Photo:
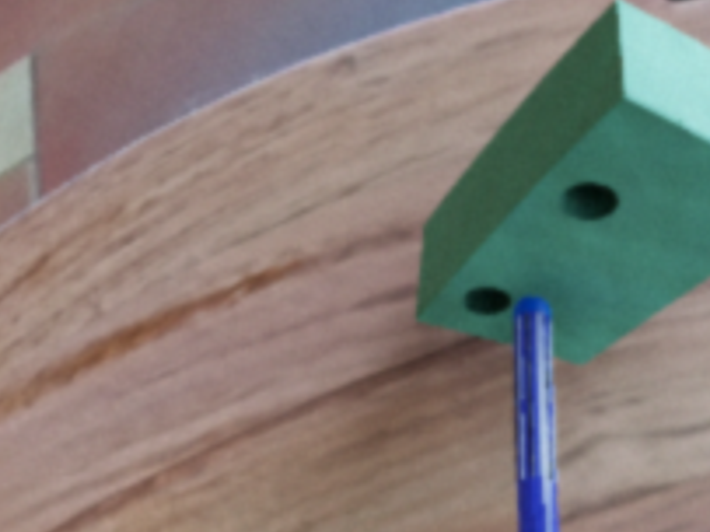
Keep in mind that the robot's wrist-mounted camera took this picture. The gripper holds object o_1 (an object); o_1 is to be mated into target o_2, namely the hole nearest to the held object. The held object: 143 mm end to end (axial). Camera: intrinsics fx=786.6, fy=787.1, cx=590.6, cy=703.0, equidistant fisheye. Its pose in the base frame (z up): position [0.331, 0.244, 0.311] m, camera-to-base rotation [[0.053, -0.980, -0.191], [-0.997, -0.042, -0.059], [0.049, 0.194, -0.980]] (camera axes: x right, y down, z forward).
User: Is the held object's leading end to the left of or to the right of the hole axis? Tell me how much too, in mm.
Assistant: Right, 8.2 mm
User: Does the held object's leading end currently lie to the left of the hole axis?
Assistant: No
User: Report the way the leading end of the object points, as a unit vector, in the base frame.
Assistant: [0.95, 0.09, -0.31]
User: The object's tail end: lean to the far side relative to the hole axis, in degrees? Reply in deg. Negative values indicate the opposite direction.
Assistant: -2
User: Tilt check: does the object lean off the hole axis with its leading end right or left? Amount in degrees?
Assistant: Left, 1 degree
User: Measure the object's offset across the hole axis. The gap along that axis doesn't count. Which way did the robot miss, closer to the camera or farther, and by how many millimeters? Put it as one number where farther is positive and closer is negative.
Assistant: -3.1 mm
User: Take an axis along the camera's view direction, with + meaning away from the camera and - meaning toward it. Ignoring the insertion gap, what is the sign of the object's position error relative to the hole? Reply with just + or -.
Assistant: -
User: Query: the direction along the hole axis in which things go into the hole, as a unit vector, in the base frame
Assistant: [0.96, 0.06, -0.28]
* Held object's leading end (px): x=531, y=303
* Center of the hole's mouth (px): x=486, y=301
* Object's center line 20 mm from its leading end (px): x=533, y=395
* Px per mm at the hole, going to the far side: 2.9
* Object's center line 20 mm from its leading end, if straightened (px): x=530, y=397
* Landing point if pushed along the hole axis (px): x=531, y=292
